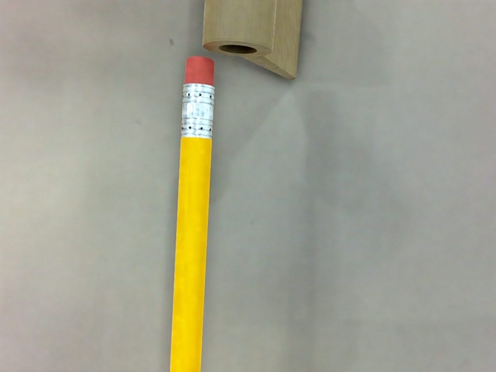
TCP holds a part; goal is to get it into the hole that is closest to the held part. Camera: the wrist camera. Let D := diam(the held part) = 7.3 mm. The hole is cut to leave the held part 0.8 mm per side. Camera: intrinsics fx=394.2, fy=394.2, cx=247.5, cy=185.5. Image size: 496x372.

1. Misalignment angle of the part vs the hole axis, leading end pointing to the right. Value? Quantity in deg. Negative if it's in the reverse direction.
-0.5

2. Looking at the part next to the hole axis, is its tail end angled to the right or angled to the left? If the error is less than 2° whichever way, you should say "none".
none

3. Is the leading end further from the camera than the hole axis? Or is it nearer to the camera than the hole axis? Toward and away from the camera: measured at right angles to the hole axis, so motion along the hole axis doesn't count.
Further

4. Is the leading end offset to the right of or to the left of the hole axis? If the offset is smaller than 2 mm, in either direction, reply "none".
Left

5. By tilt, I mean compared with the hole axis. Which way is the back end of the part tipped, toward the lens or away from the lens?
Toward the lens

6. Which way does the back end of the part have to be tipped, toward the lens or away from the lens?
Away from the lens
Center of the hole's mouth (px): [237, 49]
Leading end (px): [200, 59]
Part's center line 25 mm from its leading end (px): [195, 166]
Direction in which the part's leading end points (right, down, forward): [0.05, -1.00, -0.04]
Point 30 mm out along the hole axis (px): [229, 180]
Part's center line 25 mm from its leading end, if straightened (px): [194, 166]
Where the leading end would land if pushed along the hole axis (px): [200, 48]
